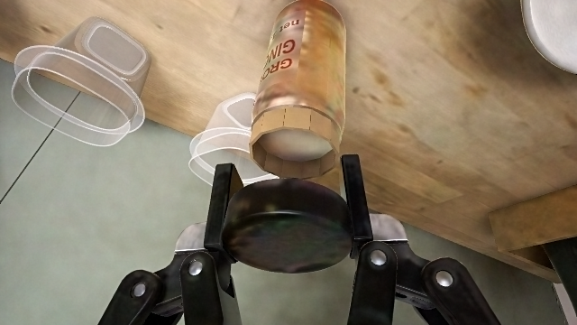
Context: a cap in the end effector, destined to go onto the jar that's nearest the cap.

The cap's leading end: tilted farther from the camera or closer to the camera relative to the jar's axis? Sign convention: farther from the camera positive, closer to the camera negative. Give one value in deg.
7

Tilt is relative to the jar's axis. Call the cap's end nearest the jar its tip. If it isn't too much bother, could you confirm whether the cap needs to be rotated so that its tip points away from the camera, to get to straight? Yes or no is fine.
No

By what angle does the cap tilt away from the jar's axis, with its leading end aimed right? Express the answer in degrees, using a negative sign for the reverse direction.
-3

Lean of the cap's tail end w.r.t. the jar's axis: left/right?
right

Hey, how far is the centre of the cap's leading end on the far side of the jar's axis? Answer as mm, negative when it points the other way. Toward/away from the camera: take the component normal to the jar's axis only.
-3.8

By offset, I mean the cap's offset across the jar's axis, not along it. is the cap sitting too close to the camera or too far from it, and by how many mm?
too close to the camera, 3.8 mm
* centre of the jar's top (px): x=293, y=156
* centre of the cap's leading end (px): x=288, y=214
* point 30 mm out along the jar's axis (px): x=287, y=215
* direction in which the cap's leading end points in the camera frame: [0.04, -0.76, 0.65]
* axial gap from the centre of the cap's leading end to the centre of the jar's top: 31.0 mm
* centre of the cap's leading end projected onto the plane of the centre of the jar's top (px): x=295, y=151
